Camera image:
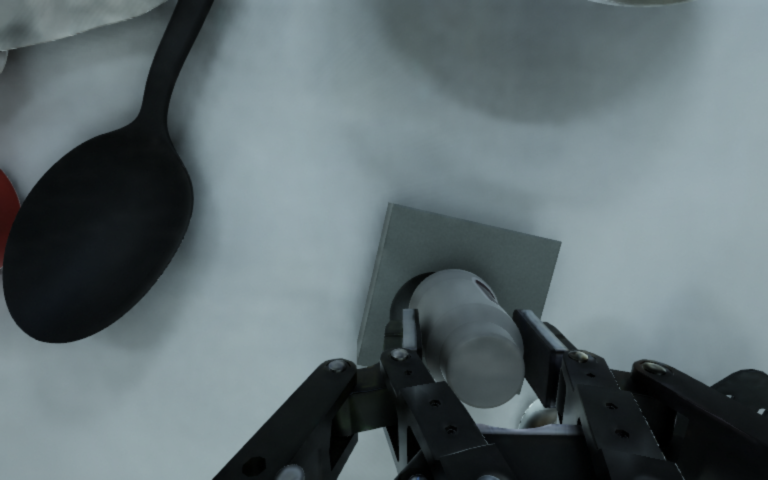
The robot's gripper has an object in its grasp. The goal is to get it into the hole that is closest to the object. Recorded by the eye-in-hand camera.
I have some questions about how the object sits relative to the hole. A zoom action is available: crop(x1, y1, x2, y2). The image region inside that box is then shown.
crop(340, 230, 530, 420)
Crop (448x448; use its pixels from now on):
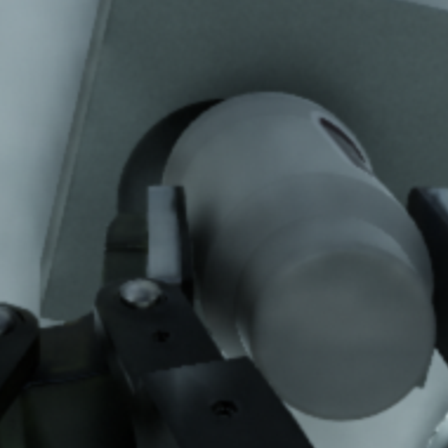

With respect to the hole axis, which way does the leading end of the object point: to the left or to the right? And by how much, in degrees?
Right, 6 deg

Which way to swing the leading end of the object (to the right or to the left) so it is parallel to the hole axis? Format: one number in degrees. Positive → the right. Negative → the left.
-6

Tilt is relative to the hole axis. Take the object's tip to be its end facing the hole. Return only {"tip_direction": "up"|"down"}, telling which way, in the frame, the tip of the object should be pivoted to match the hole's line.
{"tip_direction": "up"}

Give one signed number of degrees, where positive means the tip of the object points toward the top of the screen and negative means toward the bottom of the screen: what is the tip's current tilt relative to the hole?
-2

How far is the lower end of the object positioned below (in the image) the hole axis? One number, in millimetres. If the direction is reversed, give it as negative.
-3.4

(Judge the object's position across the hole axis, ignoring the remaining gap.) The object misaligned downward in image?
No

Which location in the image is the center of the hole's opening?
x=220, y=201

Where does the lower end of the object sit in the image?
x=263, y=193

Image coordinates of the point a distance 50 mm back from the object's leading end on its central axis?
x=308, y=278

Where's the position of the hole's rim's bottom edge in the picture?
x=218, y=301

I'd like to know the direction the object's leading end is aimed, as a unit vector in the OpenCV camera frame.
[0.03, -0.09, 1.00]

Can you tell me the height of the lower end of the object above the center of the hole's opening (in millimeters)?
5.3 mm

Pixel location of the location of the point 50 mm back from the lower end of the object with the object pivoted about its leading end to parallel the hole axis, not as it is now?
x=339, y=286

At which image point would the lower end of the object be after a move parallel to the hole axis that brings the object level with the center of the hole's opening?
x=258, y=186
